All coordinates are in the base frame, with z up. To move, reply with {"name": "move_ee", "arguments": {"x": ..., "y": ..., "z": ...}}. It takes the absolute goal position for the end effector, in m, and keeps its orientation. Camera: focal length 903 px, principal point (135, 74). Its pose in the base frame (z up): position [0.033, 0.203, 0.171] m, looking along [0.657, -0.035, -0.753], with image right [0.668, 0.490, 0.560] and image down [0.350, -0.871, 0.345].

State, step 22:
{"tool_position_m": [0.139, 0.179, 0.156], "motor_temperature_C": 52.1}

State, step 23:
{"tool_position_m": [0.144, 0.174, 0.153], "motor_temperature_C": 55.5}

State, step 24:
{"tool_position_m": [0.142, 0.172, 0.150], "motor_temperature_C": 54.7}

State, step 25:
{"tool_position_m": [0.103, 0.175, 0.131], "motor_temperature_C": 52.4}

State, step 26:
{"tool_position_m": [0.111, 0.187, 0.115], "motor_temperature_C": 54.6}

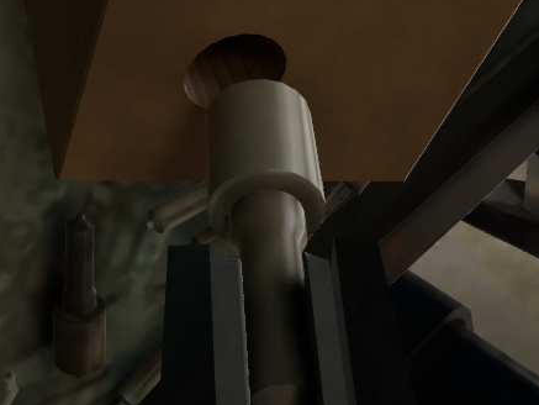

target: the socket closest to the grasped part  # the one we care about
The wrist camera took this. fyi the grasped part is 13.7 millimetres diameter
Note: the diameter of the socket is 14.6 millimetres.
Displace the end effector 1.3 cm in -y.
{"name": "move_ee", "arguments": {"x": 0.111, "y": 0.174, "z": 0.115}}
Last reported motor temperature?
54.6 C
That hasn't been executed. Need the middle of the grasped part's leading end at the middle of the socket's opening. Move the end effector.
{"name": "move_ee", "arguments": {"x": 0.111, "y": 0.191, "z": 0.107}}
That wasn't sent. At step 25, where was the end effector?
[0.103, 0.175, 0.131]
